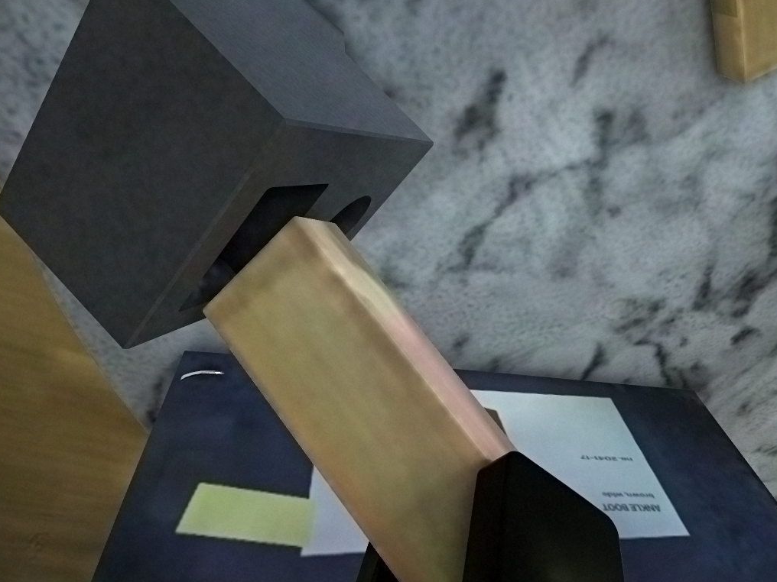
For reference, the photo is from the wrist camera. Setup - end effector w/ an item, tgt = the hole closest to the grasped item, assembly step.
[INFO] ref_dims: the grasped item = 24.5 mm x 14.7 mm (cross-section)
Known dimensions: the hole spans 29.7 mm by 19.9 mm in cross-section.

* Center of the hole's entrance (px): [256, 245]
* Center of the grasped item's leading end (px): [270, 264]
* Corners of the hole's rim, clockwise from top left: [268, 187], [330, 183], [247, 287], [176, 312]
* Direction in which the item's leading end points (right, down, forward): [-0.62, -0.77, 0.15]
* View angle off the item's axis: 69 degrees
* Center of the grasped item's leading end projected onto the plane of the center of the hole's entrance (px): [253, 246]
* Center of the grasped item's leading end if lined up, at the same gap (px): [272, 262]

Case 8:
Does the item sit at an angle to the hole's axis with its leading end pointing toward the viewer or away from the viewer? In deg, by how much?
5 degrees away

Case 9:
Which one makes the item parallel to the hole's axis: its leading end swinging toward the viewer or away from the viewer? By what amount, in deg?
5 degrees toward

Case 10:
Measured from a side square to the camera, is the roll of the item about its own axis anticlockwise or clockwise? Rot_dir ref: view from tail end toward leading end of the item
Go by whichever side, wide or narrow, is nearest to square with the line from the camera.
Anticlockwise

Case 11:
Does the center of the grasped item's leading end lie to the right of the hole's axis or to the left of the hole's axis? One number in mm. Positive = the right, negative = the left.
-0.5

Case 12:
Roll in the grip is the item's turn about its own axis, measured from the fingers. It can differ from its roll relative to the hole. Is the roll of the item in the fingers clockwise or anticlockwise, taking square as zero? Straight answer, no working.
Clockwise

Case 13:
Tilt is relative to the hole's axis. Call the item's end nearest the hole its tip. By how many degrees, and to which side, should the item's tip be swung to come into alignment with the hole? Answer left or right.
6 degrees, left

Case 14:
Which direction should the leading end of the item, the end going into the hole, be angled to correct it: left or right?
left

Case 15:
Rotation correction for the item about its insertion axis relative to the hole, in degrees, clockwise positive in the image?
-8

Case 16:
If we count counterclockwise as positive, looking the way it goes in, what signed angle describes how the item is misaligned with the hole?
-8°
